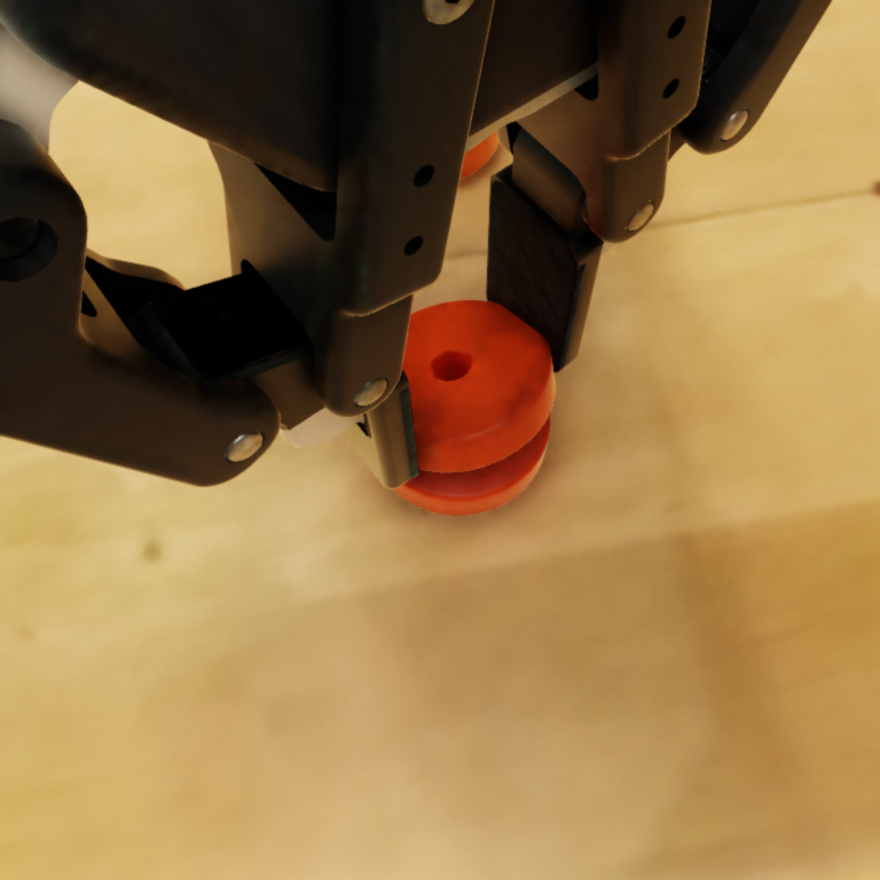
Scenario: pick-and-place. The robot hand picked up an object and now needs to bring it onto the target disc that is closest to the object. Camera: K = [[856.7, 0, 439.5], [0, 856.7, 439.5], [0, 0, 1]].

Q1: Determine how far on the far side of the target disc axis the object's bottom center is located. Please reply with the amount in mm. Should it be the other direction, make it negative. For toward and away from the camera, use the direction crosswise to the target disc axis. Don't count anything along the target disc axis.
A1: 0.1
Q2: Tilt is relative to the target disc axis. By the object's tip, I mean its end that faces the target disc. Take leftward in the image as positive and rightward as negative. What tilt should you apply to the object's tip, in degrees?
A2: 11°
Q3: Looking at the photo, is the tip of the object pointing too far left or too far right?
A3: It's pointing too far right.
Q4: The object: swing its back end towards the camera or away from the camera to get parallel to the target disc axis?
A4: towards
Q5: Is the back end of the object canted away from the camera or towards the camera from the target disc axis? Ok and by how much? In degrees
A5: away, 13°
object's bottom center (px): [460, 398]
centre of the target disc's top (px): [458, 414]
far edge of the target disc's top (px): [460, 335]
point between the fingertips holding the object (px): [455, 391]
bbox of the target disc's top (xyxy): [365, 336, 551, 499]
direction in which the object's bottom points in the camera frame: [0.20, 0.63, 0.75]
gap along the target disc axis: 6.4 mm
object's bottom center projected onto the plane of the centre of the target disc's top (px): [459, 413]
